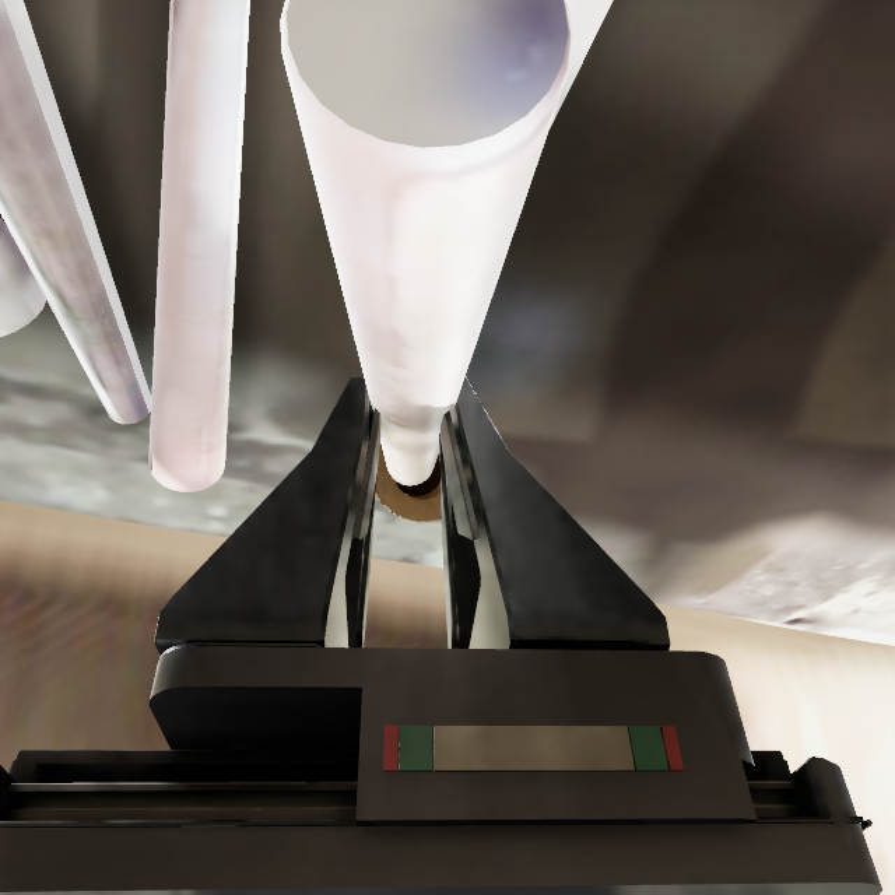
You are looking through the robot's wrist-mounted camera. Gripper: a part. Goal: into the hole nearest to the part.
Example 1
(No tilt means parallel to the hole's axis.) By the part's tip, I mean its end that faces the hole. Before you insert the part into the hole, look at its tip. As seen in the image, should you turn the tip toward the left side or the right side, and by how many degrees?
The left side, 3 degrees

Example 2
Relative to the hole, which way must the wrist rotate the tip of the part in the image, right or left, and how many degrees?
Left, 3 degrees

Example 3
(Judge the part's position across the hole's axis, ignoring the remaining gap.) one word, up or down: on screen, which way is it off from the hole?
up

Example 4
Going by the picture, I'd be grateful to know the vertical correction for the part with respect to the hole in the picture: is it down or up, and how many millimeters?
Down, 1.9 mm

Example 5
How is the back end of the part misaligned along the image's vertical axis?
Tilted up

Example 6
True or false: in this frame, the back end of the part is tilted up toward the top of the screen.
True

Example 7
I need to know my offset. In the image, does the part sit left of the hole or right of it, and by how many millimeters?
Left of it, 3.8 mm

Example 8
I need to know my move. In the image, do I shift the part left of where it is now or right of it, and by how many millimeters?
Right of it, 3.8 mm

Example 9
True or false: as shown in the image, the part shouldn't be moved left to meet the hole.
True
